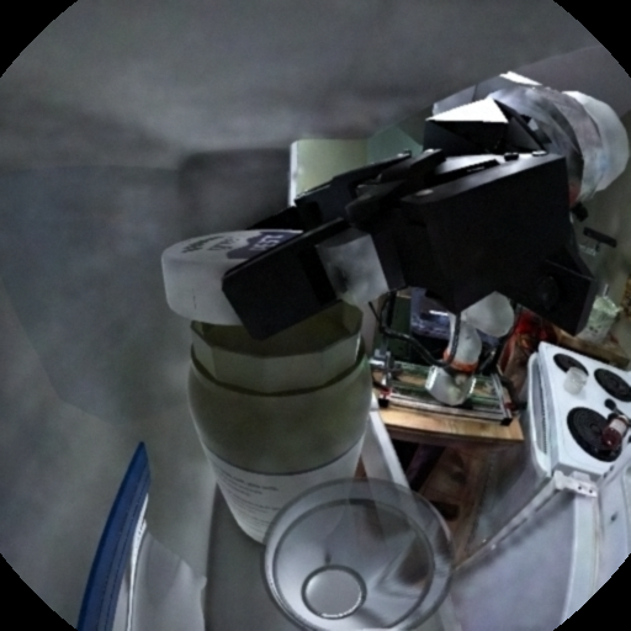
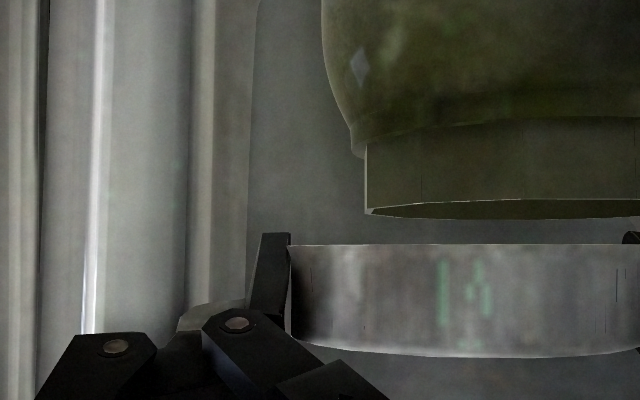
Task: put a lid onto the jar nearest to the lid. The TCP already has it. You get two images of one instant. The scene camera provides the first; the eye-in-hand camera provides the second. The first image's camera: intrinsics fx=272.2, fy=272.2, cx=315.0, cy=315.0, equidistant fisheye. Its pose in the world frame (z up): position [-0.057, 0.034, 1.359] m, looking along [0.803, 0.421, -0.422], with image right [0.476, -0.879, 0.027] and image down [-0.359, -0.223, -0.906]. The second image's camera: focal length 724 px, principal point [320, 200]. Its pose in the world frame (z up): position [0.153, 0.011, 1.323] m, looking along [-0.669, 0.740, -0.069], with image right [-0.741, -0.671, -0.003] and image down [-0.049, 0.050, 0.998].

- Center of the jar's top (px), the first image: [276, 309]
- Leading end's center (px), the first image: [255, 285]
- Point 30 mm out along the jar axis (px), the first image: [274, 232]
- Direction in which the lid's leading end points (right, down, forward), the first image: [-0.03, 0.90, 0.42]
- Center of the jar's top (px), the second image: [527, 213]
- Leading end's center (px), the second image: [459, 244]
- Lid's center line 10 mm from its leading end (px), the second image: [460, 291]
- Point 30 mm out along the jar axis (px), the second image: [529, 360]
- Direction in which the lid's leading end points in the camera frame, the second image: [0.00, -1.00, 0.07]
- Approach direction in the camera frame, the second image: [0.00, -1.00, 0.07]
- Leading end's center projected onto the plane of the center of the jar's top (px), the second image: [459, 214]
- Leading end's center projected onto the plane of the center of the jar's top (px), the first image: [256, 299]
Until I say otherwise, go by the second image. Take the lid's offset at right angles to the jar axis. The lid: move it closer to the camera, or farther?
Closer
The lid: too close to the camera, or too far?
Too far
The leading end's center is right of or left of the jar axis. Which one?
Left
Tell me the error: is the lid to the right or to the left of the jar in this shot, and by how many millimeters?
To the left, 14 millimeters
